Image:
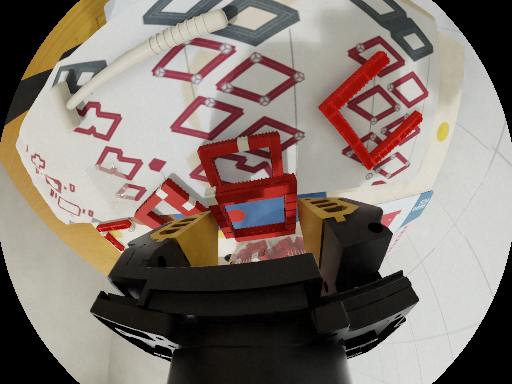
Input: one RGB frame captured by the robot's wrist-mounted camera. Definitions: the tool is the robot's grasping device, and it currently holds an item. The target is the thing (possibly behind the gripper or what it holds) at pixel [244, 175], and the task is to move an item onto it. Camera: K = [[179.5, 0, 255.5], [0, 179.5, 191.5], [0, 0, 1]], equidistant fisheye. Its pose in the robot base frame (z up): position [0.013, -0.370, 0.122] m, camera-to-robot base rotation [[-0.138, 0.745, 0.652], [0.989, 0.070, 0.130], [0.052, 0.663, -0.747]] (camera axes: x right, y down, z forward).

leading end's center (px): (255, 210)
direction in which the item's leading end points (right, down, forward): [-0.05, -0.71, 0.71]
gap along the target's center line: 18 mm
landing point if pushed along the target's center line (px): (254, 193)
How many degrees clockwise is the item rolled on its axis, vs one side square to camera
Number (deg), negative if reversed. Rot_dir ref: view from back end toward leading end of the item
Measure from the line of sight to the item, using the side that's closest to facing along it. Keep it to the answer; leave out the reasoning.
-6.3
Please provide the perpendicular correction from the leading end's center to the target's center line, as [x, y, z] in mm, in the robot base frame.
[-16.2, -9.3, 0.0]
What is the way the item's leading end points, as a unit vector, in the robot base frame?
[-0.06, -0.01, -1.00]
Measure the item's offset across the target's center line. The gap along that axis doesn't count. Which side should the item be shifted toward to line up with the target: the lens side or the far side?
the lens side
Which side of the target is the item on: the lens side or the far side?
the far side
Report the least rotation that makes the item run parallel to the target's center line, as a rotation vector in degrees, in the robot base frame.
[0, -3, 0]
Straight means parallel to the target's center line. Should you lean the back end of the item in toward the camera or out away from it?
toward
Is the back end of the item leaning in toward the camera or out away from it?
away
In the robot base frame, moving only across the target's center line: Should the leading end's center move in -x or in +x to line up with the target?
-x
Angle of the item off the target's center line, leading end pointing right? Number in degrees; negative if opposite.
0.2
